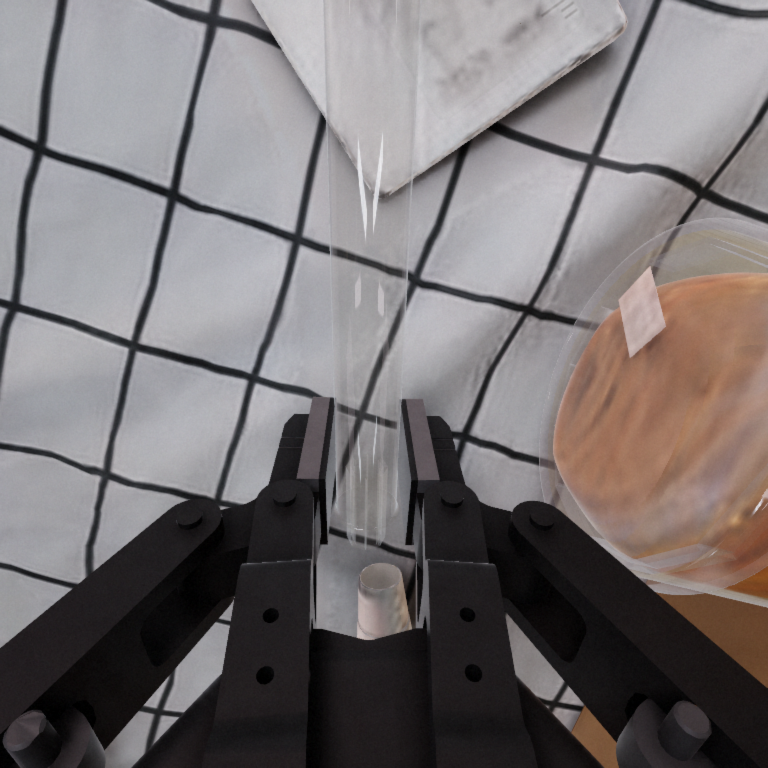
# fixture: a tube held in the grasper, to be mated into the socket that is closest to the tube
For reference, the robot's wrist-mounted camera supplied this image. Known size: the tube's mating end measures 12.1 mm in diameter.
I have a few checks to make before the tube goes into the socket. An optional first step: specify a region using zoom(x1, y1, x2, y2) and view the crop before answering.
zoom(250, 410, 500, 660)
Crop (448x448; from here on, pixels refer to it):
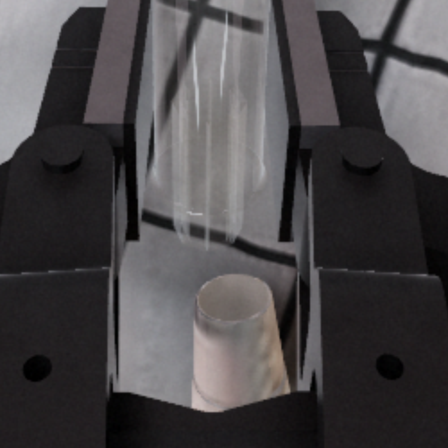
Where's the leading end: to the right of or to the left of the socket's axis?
Left
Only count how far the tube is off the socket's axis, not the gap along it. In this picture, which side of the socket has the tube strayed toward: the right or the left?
It has strayed toward the left.
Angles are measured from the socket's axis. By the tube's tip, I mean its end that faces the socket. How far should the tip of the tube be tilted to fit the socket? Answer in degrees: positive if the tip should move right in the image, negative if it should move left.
+4°
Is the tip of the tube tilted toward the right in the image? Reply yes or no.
no
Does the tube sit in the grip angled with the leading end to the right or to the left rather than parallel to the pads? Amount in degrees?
Right, 1 deg
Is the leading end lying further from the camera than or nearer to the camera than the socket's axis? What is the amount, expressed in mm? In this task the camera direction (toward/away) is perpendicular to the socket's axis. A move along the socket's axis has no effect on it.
Further, 2.9 mm
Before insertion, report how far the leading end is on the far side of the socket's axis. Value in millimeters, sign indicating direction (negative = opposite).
2.9
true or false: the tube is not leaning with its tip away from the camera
false
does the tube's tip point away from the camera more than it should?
yes
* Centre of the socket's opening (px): (233, 296)
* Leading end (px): (208, 225)
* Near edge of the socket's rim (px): (235, 320)
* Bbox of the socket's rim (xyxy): [198, 274, 268, 320]
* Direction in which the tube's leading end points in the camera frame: [-0.03, 0.88, 0.48]
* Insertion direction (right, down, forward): [0.07, 0.96, 0.28]
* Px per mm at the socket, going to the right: 5.3
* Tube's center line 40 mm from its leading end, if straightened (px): (190, 26)
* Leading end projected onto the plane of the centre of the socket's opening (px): (213, 289)
